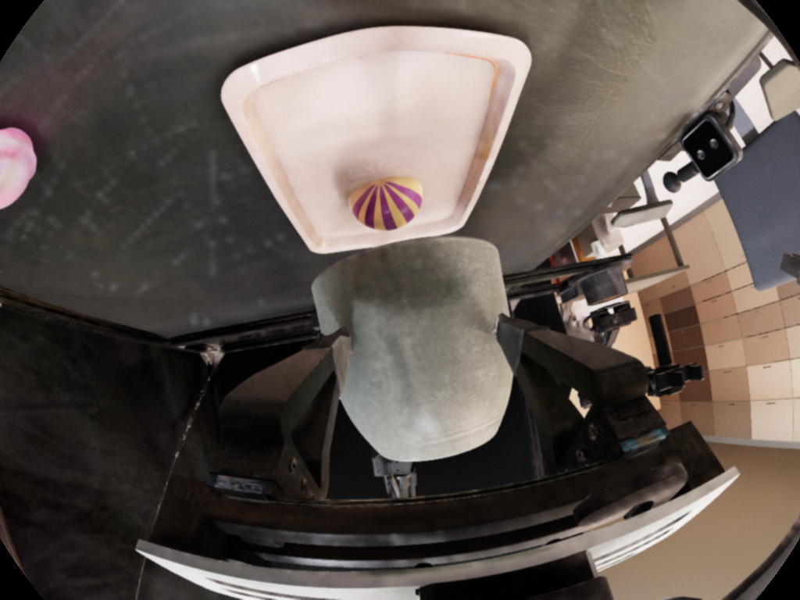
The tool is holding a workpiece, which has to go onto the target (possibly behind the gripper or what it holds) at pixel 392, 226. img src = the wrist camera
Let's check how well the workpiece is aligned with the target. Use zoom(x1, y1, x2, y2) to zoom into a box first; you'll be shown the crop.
zoom(290, 140, 610, 460)
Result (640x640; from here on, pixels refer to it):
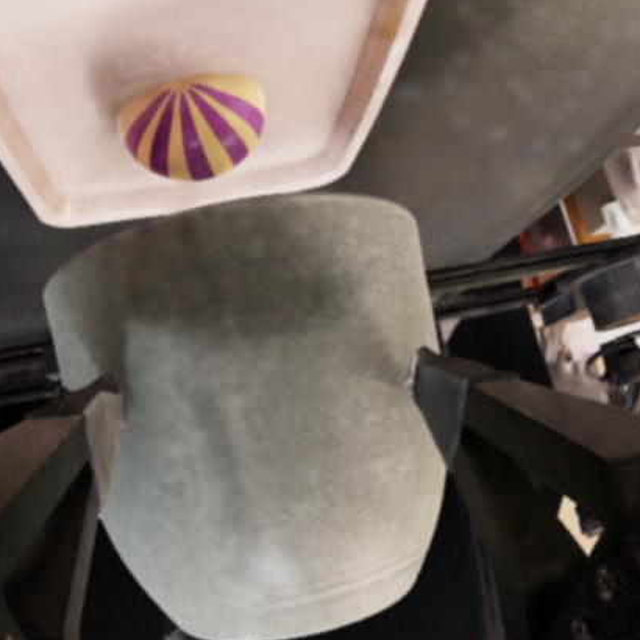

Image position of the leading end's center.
(233, 268)

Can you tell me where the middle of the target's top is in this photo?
(204, 173)

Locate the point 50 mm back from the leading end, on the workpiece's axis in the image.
(262, 417)

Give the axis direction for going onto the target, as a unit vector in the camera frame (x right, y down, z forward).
[-0.19, -0.96, 0.23]

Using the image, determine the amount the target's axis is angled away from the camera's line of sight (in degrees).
64 degrees

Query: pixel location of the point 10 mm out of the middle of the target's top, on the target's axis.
(209, 197)

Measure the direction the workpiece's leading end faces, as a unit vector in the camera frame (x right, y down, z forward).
[-0.18, -0.96, 0.21]

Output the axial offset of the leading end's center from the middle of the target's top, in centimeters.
4.1 cm

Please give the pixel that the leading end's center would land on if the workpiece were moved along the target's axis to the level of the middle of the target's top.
(211, 160)

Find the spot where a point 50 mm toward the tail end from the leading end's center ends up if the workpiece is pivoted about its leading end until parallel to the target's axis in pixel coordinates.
(263, 416)

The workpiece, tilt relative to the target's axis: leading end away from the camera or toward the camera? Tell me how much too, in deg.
toward, 1 degree

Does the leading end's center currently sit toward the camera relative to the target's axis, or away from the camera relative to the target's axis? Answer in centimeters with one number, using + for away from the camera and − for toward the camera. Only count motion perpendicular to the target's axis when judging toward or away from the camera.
-0.9

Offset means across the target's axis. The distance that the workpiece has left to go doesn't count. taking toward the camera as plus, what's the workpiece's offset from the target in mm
+9 mm

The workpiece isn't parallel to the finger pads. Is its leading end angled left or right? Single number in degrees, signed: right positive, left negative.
-7

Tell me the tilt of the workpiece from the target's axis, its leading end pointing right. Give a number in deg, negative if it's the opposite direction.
0

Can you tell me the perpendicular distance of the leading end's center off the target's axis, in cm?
1.0 cm
